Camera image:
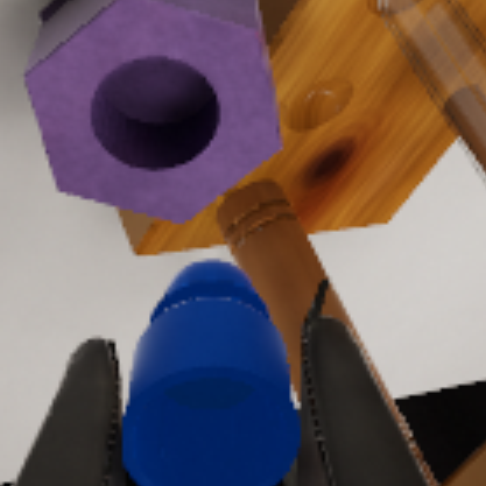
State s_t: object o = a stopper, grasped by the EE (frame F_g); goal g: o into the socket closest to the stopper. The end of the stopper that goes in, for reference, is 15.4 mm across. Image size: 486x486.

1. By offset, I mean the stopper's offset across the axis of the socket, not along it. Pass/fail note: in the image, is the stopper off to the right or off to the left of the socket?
Off to the right
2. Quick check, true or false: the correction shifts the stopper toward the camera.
True
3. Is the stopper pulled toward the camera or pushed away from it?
pushed
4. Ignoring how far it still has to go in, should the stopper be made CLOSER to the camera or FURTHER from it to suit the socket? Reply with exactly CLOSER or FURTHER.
CLOSER
